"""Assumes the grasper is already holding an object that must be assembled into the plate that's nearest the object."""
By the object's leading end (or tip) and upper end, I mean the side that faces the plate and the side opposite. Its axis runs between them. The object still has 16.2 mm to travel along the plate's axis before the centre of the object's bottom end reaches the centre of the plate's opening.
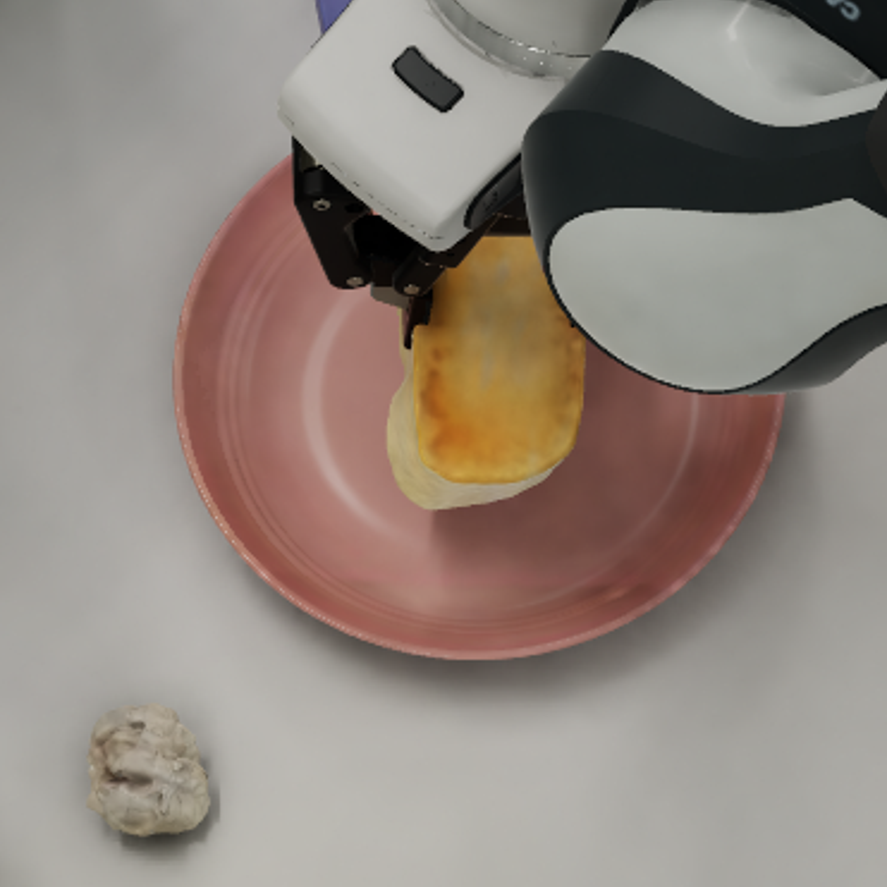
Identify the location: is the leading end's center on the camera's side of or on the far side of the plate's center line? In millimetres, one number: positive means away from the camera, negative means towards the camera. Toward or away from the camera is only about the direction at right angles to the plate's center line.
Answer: 1.0

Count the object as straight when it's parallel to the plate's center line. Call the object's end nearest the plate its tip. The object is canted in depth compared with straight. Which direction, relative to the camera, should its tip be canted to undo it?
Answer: Toward the camera

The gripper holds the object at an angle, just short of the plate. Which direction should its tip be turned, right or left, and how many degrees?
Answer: Right, 9 degrees

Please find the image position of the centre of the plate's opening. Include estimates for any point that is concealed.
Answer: (479, 368)

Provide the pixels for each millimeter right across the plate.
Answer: 3.1

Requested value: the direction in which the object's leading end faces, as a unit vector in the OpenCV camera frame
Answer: [-0.15, 0.20, 0.97]

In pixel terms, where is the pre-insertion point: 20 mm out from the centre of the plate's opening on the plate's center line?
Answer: (477, 344)

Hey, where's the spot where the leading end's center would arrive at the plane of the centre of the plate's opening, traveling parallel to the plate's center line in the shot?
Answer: (479, 365)
